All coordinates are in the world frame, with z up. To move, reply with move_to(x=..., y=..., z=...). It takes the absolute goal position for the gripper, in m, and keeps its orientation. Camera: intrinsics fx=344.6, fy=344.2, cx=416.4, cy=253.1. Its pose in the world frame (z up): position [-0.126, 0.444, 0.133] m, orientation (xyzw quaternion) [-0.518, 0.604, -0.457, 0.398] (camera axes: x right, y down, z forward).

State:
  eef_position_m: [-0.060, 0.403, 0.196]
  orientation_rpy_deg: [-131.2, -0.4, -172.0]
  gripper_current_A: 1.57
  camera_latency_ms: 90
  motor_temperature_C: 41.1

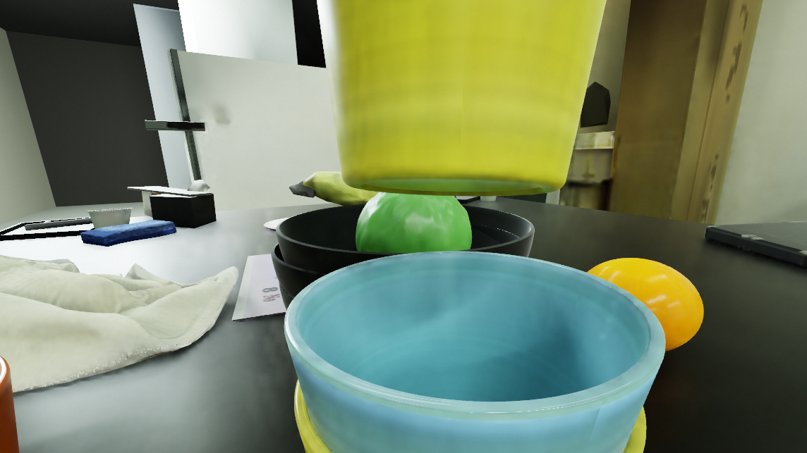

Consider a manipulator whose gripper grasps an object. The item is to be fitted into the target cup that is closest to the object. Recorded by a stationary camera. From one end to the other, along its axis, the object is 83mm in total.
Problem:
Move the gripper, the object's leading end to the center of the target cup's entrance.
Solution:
move_to(x=-0.076, y=0.404, z=0.173)

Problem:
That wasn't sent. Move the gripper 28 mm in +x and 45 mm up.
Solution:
move_to(x=-0.032, y=0.403, z=0.241)
